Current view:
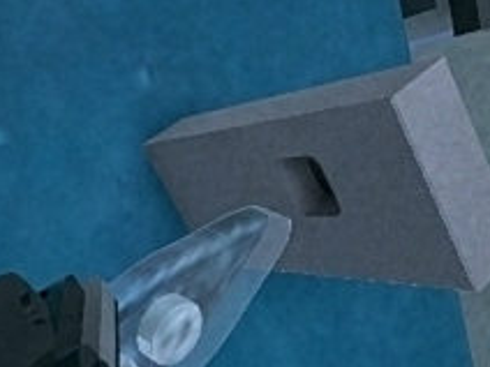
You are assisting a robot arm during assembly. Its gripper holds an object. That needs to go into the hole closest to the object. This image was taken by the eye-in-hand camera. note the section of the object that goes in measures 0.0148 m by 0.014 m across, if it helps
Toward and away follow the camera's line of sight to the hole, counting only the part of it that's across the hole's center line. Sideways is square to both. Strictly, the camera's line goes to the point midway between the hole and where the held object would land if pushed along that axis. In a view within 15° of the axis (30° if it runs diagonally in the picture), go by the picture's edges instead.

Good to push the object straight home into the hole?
Not yet. Tilt the object's tail end 3.9° up in the image, pivoting on its leading end. Twist it 24.7° counterclockwise, as seen from its tail end. Then guide it straight in.
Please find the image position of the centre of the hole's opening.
(307, 187)
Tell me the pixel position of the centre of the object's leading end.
(275, 214)
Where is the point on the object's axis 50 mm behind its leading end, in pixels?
(144, 340)
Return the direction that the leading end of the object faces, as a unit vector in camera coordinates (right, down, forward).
[0.67, -0.59, 0.46]
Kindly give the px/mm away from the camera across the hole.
2.1
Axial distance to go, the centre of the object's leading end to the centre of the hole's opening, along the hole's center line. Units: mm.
13.8 mm
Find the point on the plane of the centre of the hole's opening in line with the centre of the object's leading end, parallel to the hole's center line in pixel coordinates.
(308, 187)
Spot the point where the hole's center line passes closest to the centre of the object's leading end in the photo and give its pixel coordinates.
(274, 214)
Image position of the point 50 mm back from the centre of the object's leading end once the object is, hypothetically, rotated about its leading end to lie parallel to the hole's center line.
(135, 329)
